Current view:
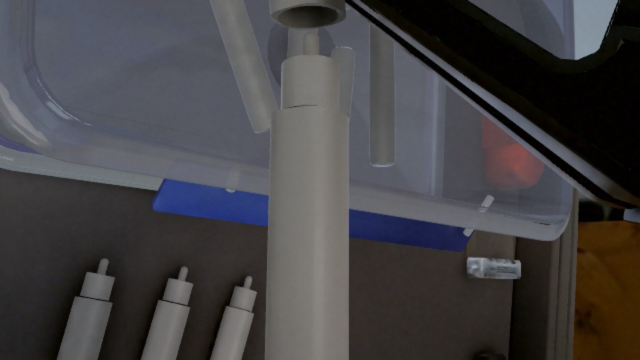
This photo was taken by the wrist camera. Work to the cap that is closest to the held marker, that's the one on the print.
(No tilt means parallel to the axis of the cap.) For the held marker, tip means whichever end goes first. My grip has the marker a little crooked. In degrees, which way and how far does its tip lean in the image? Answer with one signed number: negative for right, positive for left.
-4°
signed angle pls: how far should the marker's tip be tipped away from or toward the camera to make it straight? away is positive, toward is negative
-6°
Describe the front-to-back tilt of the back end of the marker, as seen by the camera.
Leaning toward the camera
